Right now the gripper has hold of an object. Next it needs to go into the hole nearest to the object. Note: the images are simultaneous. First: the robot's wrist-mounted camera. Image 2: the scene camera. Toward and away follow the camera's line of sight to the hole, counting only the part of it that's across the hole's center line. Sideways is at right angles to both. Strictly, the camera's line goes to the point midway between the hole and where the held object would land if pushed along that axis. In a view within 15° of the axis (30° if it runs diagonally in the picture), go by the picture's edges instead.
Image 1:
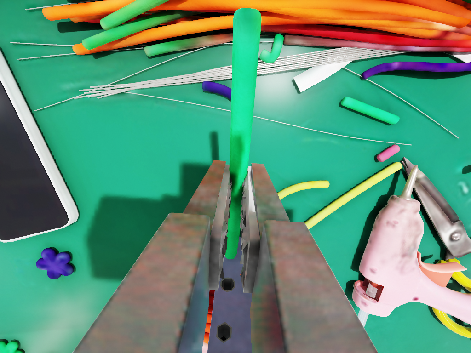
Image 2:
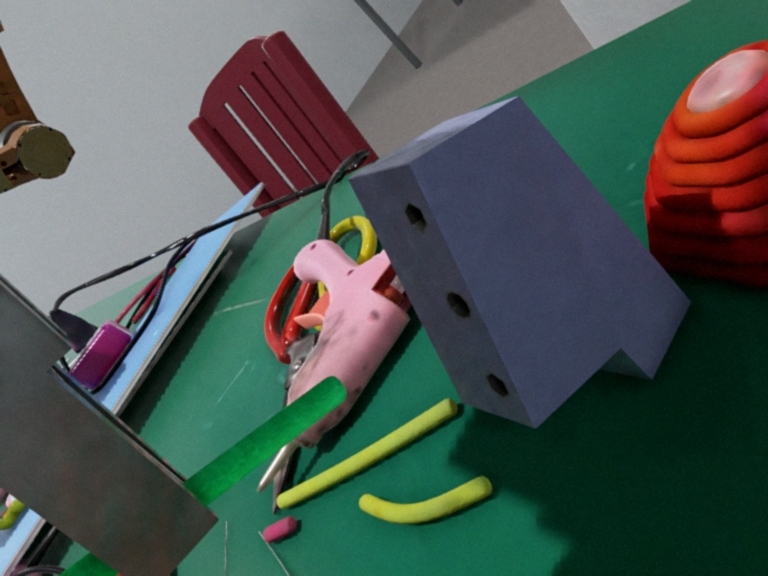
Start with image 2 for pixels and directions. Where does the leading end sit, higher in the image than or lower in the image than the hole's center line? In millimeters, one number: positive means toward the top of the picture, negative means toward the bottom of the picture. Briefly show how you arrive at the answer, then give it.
Leading end at (341, 384), hole at (458, 305)
Gap along the axis ≈ 34.5 mm
Pushed straight in, it lands at (455, 297)
Its miss has a component of 8.1 px toward the top of the picture
Scale that way ≈ 4.26 px/mm
Offset = 8.1 / 4.26 = 1.9 mm
Final answer: 1.9

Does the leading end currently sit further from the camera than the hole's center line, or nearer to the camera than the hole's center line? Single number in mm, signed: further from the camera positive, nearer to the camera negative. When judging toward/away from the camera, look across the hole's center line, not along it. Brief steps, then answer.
Image 2: leading end at (341, 384), hole at (458, 305)
Image 1: leading end at (230, 254), hole at (227, 284)
Let g be the gap along the axis, d the offset away from image 2's camera, and s the offset downward in image 2
s ≈ -1.9 mm
In image 2 it looks 29.9 mm out along the axis: 0.88 g + 0.47 d = 29.9
In image 1 it looks -0.2 mm across the axis (right is positive): 0.91 d - 0.42 s = -0.2
Solving: g = 34.6 mm, d = -1.1 mm
Final answer: -1.1
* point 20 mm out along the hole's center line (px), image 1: (229, 266)
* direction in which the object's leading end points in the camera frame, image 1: [-0.06, 0.80, 0.59]
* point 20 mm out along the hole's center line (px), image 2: (395, 353)
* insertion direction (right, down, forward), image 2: [0.75, -0.53, 0.40]
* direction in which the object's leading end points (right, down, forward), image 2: [0.75, -0.53, 0.41]
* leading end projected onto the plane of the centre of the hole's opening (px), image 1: (227, 287)

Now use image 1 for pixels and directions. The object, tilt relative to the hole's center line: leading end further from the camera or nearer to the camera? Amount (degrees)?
0°
